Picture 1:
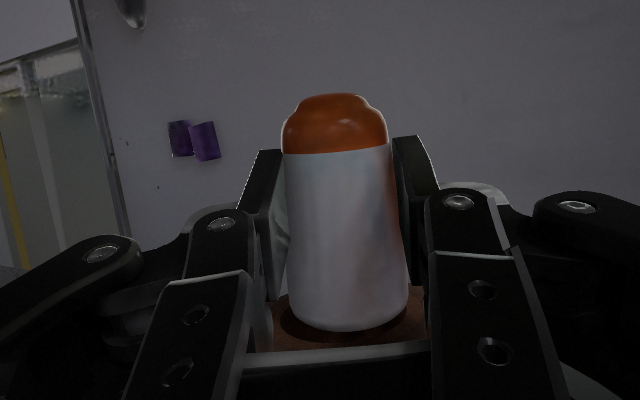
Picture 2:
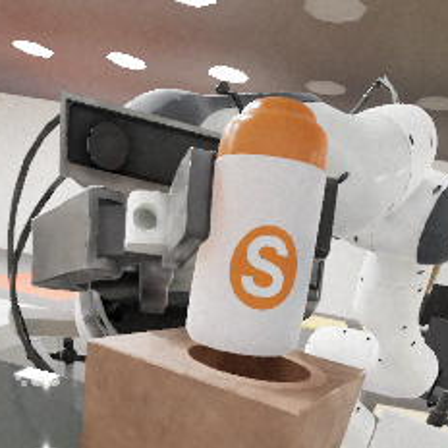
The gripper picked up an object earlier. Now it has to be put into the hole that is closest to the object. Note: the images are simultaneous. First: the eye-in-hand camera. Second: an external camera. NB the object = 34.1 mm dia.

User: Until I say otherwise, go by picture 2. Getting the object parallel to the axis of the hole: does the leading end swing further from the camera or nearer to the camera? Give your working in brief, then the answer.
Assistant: If it were straight, the object would be seen about 78° from end-on
It's seen about 81° from end-on
Its top leans 81 - 78 = 3° further from the camera, so its leading end points nearer to the camera
So: further
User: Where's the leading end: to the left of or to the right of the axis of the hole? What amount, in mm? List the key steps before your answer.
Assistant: Leading end at (239, 345), hole at (249, 361)
Gap along the axis ≈ 3.3 mm
Pushed straight in, it lands at (237, 356)
Its miss has a component of 12.7 px to the left
Scale that way ≈ 3.25 px/mm
Offset = 12.7 / 3.25 = 3.9 mm
So: left, 3.9 mm
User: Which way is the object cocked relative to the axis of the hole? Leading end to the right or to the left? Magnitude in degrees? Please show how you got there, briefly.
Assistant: Leading end at (239, 345)
50 mm back along its center line: (273, 152)
If it were straight, that would be at (280, 152)
The difference has a component of 6.9 px to the left
At about 3.86 px/mm, that's 6.9 / 3.86 = 1.8 mm
Its top leans asin(1.8 / 50) = 2° that way, so its leading end points to the right
So: right, 2°
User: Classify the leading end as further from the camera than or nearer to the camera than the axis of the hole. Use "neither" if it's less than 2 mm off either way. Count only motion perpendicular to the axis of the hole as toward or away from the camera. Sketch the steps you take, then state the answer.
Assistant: Picture 2: leading end at (239, 345), hole at (249, 361)
Picture 1: leading end at (349, 307), hole at (342, 312)
Let g be the gap along the axis, d the offset away from picture 2's camera, and s the offset to the right in picture 2
s ≈ -3.9 mm
In picture 2 it looks 4.0 mm out along the axis: 0.97 g + 0.23 d = 4.0
In picture 1 it looks 1.2 mm out along the axis: 0.92 g - 0.36 d + 0.17 s = 1.2
Solving: g = 3.3 mm, d = 3.3 mm
So: further
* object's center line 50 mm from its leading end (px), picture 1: (333, 133)
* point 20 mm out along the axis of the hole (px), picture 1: (335, 248)
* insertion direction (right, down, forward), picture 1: [0.11, 0.98, 0.16]
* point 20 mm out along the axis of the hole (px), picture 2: (264, 292)
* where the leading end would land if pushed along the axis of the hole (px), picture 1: (350, 317)
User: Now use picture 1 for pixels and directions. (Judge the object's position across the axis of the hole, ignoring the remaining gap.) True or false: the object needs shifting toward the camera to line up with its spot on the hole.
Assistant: False
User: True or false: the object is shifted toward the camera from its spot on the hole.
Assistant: True
